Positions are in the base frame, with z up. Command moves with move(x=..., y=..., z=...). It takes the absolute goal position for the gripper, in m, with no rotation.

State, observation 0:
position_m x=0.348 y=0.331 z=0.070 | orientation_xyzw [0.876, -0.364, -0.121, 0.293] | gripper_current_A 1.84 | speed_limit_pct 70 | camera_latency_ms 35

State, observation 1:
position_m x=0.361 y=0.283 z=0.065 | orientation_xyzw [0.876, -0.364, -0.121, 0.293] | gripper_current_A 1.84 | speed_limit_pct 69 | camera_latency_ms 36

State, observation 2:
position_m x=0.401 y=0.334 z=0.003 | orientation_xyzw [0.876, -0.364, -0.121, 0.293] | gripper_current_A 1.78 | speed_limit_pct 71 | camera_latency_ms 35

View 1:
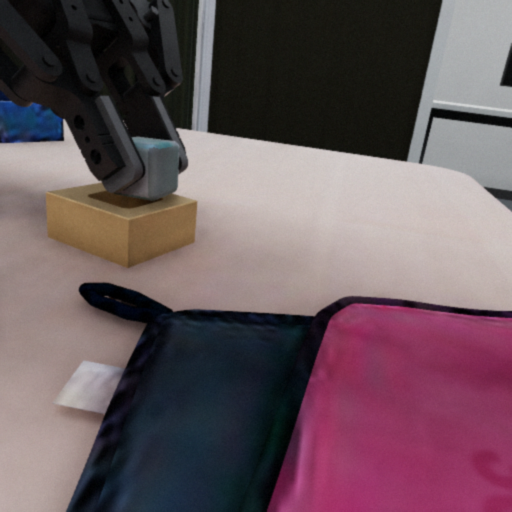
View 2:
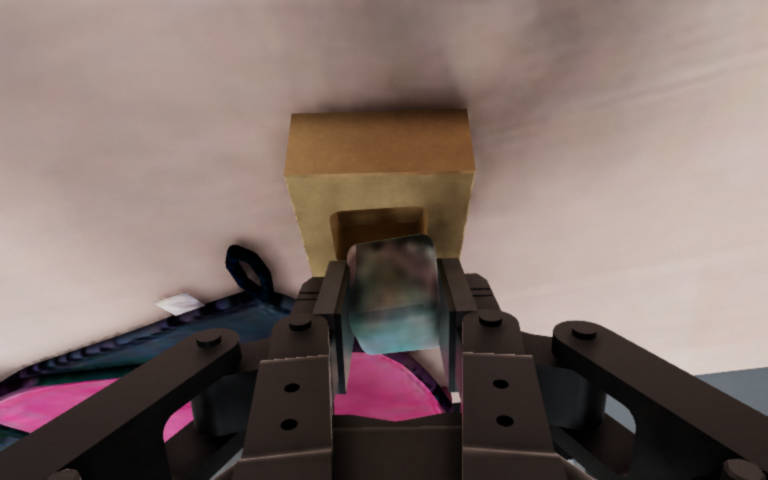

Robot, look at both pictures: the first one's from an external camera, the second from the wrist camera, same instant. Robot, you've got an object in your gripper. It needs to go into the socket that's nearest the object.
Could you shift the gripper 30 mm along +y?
move(x=0.401, y=0.364, z=0.003)
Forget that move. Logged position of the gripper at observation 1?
x=0.361 y=0.283 z=0.065
